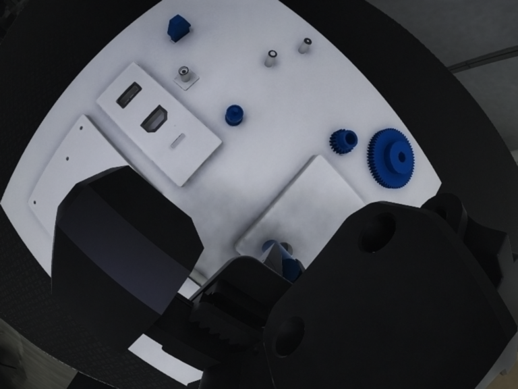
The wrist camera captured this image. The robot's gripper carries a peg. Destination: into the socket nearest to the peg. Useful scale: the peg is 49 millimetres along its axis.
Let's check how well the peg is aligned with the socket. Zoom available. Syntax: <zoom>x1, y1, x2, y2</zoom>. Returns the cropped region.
<zoom>220, 200, 320, 300</zoom>
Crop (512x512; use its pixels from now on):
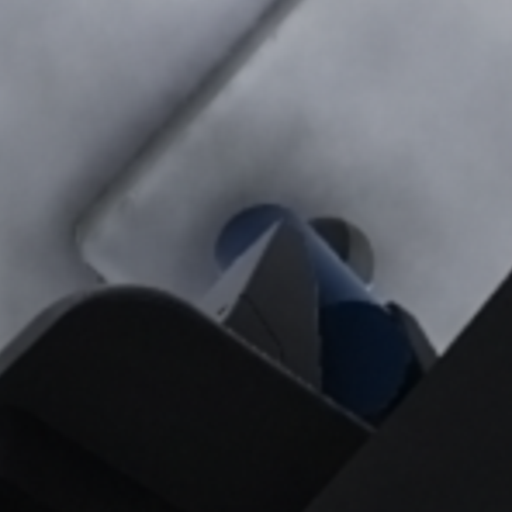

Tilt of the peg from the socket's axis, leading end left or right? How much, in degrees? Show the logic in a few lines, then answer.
Leading end at (264, 252)
30 mm back along its center line: (309, 314)
If it were straight, that would be at (312, 310)
The difference has a component of 3.0 px left
At about 7.31 px/mm, that's 3.0 / 7.31 = 0.4 mm
Its rear end leans asin(0.4 / 30) = 1° that way, so its leading end points right
So: 1 deg right

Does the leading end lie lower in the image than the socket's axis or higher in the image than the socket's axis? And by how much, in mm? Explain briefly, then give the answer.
Leading end at (264, 252), socket at (323, 268)
Gap along the axis ≈ 0.7 mm
Pushed straight in, it lands at (263, 251)
Its miss has a component of 20.6 px up in the image
Scale that way ≈ 6.02 px/mm
Offset = 20.6 / 6.02 = 3.4 mm
So: 3.4 mm higher
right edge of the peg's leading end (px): (314, 250)
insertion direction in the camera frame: [-0.16, -0.03, 0.99]
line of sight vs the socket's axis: 22 deg
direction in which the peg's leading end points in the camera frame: [-0.15, -0.05, 0.99]
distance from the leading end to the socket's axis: 10.5 mm
